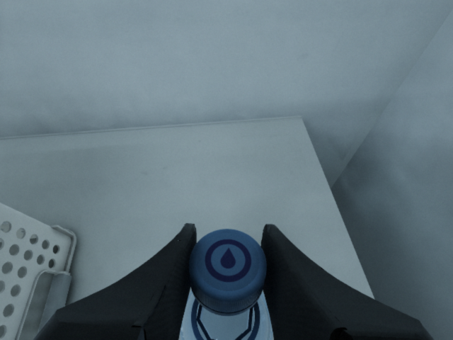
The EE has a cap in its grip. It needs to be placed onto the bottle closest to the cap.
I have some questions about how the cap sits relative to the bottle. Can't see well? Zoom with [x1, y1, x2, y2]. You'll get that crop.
[140, 160, 320, 340]
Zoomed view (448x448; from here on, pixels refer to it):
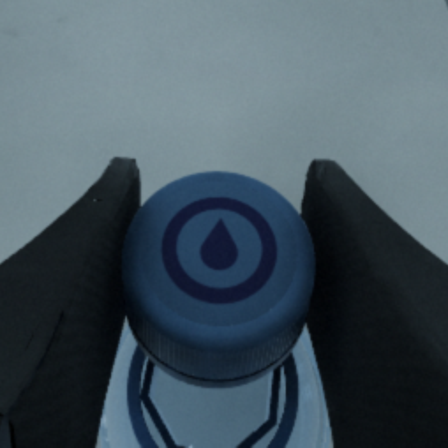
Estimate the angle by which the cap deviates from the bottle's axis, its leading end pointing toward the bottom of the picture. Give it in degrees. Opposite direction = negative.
15
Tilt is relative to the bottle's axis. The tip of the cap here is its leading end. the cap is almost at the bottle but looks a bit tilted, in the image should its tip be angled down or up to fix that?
its tip should be angled up.
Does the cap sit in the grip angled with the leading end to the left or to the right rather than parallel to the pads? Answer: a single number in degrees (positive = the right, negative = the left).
1
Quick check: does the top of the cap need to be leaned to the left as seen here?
Yes.
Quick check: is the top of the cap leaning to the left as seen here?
No.
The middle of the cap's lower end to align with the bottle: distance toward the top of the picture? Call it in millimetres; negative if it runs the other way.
-12.2
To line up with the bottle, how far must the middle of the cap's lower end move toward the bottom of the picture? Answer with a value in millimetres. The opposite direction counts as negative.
12.2
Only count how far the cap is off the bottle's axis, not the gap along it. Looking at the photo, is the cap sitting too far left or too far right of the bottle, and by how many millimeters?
Too far right, 0.9 mm
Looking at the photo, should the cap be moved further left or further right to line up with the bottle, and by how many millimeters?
Further left, 0.9 mm
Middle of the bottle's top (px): [211, 377]
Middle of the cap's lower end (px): [216, 288]
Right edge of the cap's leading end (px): [307, 290]
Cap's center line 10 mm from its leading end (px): [218, 257]
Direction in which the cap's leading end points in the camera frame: [-0.03, 0.78, 0.63]
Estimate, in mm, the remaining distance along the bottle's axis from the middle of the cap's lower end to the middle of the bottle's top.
Hard to tell when looking along the axis: roughly 4 to 17 mm. A look from the side would settle it.
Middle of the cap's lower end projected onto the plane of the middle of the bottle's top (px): [216, 301]
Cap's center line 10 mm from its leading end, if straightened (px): [215, 274]
